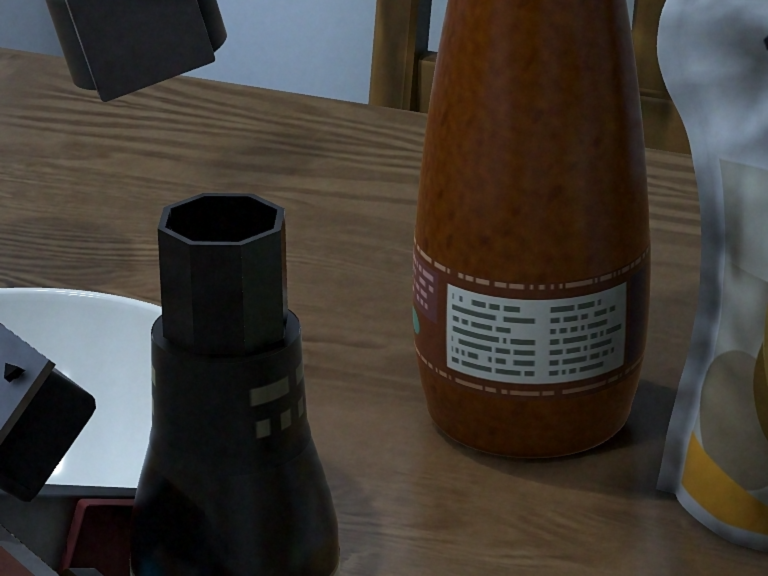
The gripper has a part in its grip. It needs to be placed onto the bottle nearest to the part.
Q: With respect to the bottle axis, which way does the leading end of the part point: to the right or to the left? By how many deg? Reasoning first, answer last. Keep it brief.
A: Leading end at (149, 56)
10 mm back along its center line: (134, 8)
If it were straight, that would be at (147, 7)
The difference has a component of 13.1 px to the left
At about 5.23 px/mm, that's 13.1 / 5.23 = 2.5 mm
Its back end leans asin(2.5 / 10) = 14° that way, so its leading end points to the right
=> 14 deg right

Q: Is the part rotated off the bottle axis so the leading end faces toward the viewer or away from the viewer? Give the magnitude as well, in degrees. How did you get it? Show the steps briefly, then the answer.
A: Leading end at (149, 56)
10 mm back along its center line: (134, 8)
If it were straight, that would be at (147, 7)
The difference has a component of 1.0 px away from the viewer
At about 1.81 px/mm, that's 1.0 / 1.81 = 0.6 mm
Its back end leans asin(0.6 / 10) = 3° that way, so its leading end points toward the viewer
=> 3 deg toward

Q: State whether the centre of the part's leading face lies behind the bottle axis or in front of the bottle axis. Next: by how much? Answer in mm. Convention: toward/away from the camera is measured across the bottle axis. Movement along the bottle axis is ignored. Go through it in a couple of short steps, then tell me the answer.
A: Leading end at (149, 56), bottle at (222, 218)
Gap along the axis ≈ 30.6 mm
Pushed straight on, it lands at (156, 200)
Its miss has a component of 20.2 px away from the viewer
Scale that way ≈ 2.11 px/mm
Offset = 20.2 / 2.11 = 9.6 mm
=> 9.6 mm behind

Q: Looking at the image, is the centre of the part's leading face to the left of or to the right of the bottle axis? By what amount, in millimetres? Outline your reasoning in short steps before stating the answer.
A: Leading end at (149, 56), bottle at (222, 218)
Gap along the axis ≈ 30.6 mm
Pushed straight on, it lands at (156, 200)
Its miss has a component of 64.7 px to the left
Scale that way ≈ 5.09 px/mm
Offset = 64.7 / 5.09 = 12.7 mm
=> 12.7 mm left

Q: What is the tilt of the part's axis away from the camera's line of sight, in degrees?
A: 73

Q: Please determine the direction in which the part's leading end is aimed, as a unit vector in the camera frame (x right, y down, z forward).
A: [0.26, 0.88, 0.40]

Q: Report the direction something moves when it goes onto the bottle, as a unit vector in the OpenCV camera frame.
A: [0.01, 0.90, 0.44]

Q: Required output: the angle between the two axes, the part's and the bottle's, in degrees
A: 15
